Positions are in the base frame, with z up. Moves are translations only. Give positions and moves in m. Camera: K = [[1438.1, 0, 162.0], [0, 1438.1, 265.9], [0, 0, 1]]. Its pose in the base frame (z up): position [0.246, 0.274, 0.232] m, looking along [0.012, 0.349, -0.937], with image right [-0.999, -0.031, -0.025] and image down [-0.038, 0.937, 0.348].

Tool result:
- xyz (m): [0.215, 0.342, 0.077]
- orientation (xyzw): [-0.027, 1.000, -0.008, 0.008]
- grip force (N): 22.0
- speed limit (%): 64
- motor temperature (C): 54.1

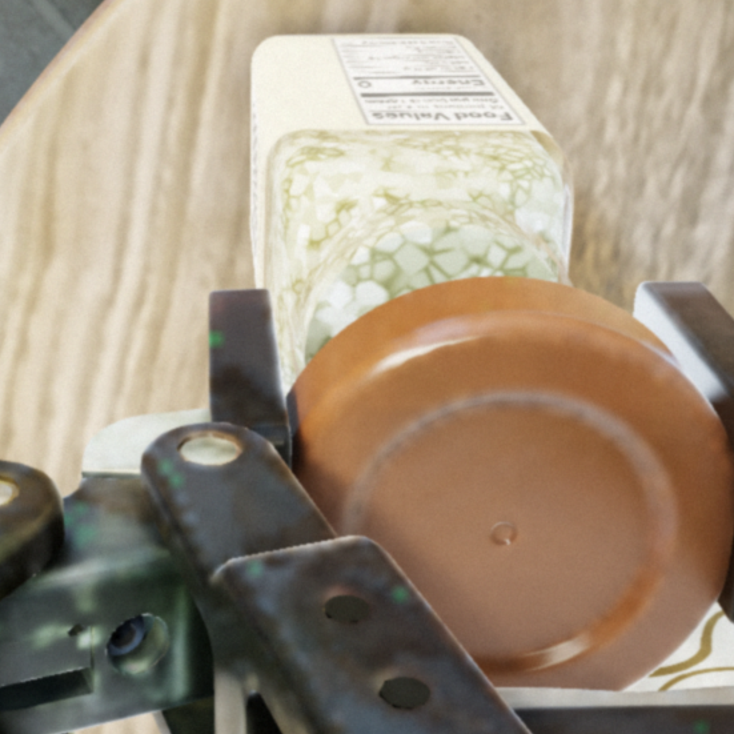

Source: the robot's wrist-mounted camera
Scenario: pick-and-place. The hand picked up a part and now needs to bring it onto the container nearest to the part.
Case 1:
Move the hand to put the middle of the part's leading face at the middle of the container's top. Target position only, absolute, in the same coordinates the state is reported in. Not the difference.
[0.214, 0.344, 0.042]
